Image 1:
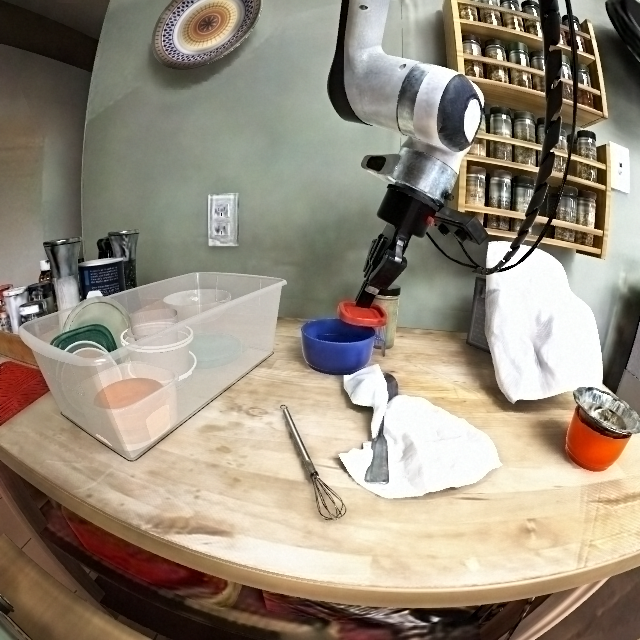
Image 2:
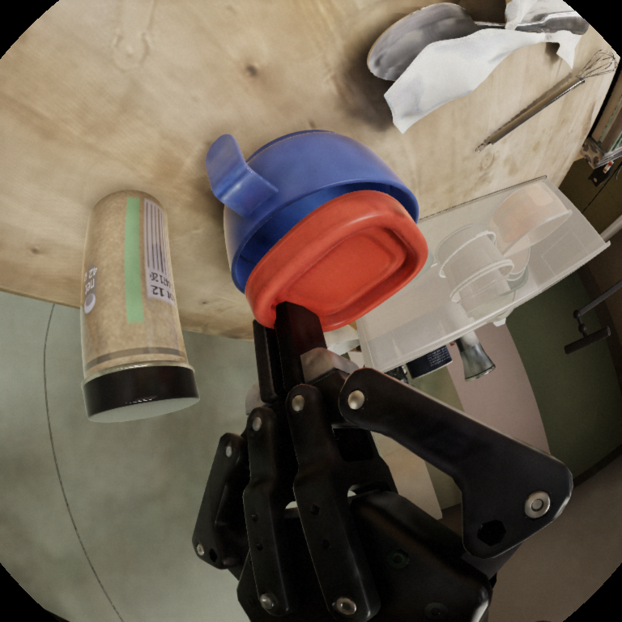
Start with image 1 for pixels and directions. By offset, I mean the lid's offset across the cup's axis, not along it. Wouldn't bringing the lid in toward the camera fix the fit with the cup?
No

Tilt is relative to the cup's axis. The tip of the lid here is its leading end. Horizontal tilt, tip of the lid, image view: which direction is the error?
Left

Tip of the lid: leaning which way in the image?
Left

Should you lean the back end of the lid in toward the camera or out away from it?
away

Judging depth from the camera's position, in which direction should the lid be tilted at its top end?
Away from the camera's position

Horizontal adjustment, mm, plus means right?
-30.6 mm
